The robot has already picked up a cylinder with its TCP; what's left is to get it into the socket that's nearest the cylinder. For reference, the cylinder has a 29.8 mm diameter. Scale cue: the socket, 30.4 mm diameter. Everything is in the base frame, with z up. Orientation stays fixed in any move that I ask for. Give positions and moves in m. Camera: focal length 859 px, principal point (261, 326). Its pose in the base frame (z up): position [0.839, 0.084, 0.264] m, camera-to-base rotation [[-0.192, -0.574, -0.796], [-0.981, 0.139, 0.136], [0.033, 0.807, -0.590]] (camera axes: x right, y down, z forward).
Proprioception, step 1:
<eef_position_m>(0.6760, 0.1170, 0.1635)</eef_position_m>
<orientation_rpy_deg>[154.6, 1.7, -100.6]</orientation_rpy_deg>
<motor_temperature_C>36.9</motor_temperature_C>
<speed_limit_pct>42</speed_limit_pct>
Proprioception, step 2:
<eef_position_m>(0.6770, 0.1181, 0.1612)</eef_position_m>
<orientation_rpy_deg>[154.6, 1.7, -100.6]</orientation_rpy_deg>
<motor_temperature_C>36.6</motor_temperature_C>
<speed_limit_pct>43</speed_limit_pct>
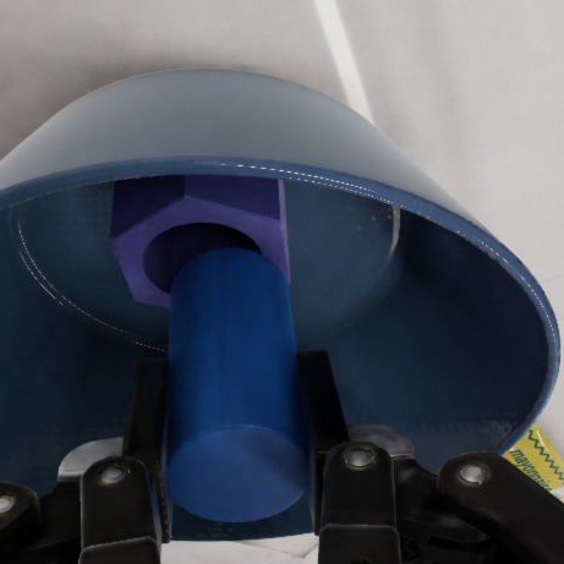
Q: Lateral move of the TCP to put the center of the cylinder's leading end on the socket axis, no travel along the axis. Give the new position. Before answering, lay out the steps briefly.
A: Now at (0.6770, 0.1181, 0.1612)
Move by (0.0068, 0.0052, 0.0000)
x: 0.6770 + 0.0068 = 0.6838
y: 0.1181 + 0.0052 = 0.1233
z: 0.1612 + 0.0000 = 0.1612
Final answer: (0.6838, 0.1233, 0.1612)

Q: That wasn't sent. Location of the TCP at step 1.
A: (0.6760, 0.1170, 0.1635)
